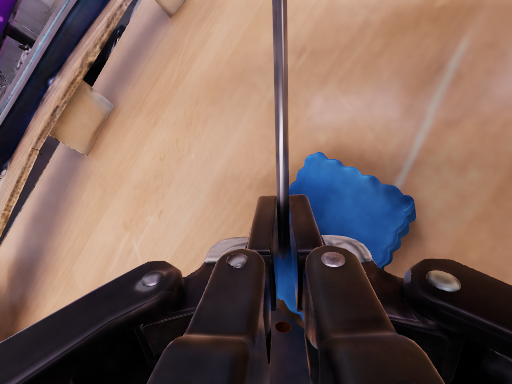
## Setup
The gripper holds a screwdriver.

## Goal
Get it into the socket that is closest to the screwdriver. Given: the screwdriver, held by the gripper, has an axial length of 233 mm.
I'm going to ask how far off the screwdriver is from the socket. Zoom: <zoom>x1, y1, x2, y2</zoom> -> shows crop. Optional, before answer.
<zoom>170, 150, 370, 350</zoom>
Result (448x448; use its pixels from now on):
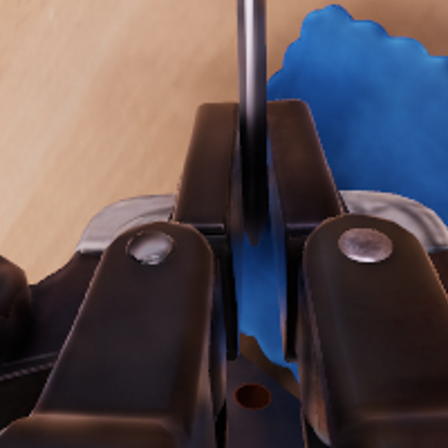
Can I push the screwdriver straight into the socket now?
No. Tilt the screwdriver's tail end 3° right and 5° away from the camera, pivoting on its leading end. Shift the screwdriver 2.0 mm towards the camera. Then guide it straight in.
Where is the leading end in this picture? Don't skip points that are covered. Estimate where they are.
(254, 243)
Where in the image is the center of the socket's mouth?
(252, 396)
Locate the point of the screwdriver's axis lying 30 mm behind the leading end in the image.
(248, 76)
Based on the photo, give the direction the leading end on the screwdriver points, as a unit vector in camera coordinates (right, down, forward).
[0.06, 0.96, 0.26]
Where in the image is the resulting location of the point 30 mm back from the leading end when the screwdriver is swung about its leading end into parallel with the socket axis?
(258, 73)
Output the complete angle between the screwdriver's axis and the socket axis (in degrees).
6°
